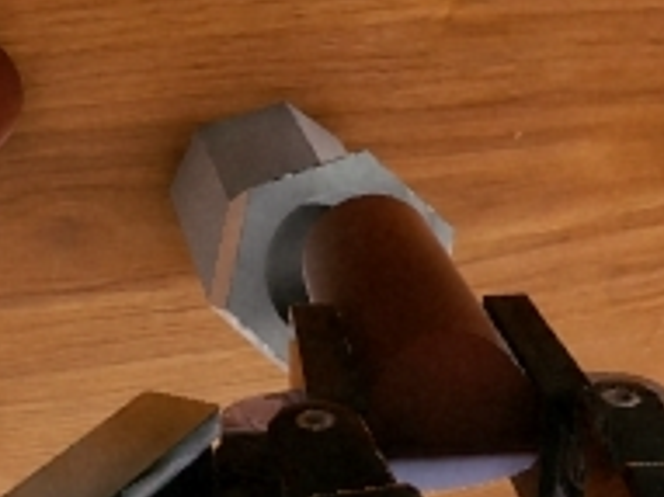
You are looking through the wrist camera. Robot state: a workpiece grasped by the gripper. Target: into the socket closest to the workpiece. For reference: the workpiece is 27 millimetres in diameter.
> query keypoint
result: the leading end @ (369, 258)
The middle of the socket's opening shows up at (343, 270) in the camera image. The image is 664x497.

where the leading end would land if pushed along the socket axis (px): (357, 259)
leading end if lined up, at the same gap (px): (354, 269)
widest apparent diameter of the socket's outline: 157 px
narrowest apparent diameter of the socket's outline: 152 px
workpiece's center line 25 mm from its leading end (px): (391, 308)
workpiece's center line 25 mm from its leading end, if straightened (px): (401, 255)
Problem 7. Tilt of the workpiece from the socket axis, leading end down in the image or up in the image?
up
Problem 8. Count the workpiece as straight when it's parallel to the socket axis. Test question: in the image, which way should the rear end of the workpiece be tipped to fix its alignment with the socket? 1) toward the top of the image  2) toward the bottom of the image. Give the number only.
1
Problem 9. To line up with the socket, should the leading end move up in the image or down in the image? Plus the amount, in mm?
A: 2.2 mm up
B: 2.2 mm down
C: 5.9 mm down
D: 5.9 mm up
B
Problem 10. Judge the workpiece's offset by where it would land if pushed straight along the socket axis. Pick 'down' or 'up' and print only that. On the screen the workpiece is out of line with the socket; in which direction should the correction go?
down
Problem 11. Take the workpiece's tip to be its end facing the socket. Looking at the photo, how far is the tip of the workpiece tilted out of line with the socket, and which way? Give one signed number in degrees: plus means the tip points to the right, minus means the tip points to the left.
3°
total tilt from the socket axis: 22°
